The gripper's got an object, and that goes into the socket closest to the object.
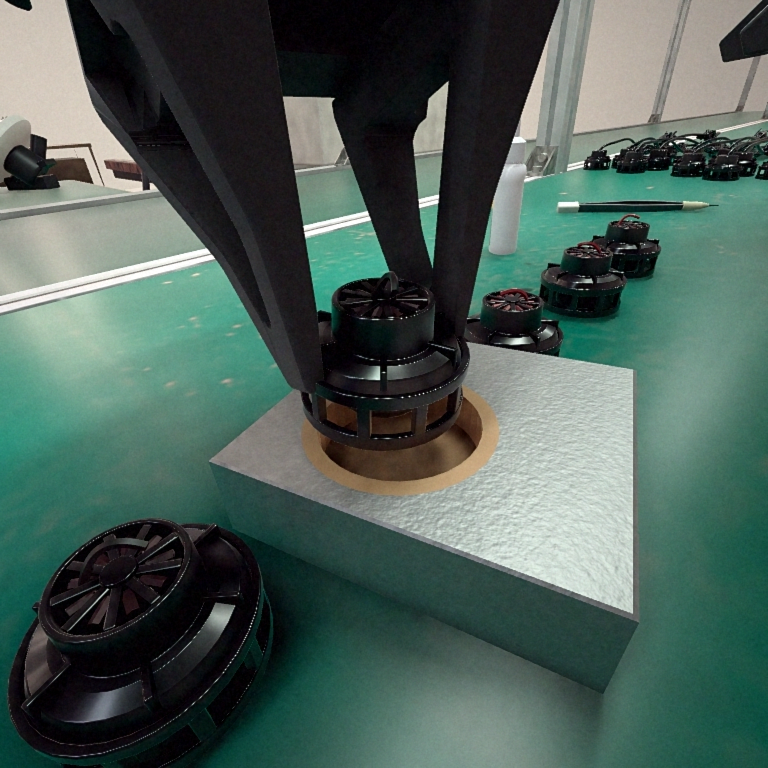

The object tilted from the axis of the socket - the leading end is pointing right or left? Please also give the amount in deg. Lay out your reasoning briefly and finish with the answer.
Leading end at (381,395)
30 mm back along its center line: (383,277)
If it were straight, that would be at (374,274)
The difference has a component of 9.1 px right
At about 4.89 px/mm, that's 9.1 / 4.89 = 1.9 mm
Its top leans asin(1.9 / 30) = 4° that way, so its leading end points left
Answer: left, 4 degrees

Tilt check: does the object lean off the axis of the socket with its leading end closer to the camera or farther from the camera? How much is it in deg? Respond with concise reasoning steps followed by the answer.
Leading end at (381,395)
30 mm back along its center line: (383,277)
If it were straight, that would be at (374,274)
The difference has a component of 2.9 px closer to the camera
At about 1.55 px/mm, that's 2.9 / 1.55 = 1.9 mm
Its top leans asin(1.9 / 30) = 4° that way, so its leading end points farther from the camera
Answer: farther, 4 degrees

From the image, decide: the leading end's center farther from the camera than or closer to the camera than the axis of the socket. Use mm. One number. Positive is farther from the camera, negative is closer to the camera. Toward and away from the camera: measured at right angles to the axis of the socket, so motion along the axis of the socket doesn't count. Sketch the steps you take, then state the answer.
Leading end at (381,395), socket at (399,421)
Gap along the axis ≈ 4.6 mm
Pushed straight in, it lands at (382,411)
Its miss has a component of 11.6 px farther from the camera
Scale that way ≈ 2.44 px/mm
Offset = 11.6 / 2.44 = 4.8 mm
Answer: 4.8
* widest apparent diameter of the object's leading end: 159 px
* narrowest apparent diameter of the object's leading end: 97 px
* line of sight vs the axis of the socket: 53 degrees
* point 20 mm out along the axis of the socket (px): (396,347)
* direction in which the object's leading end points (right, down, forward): [-0.02, 0.81, 0.58]
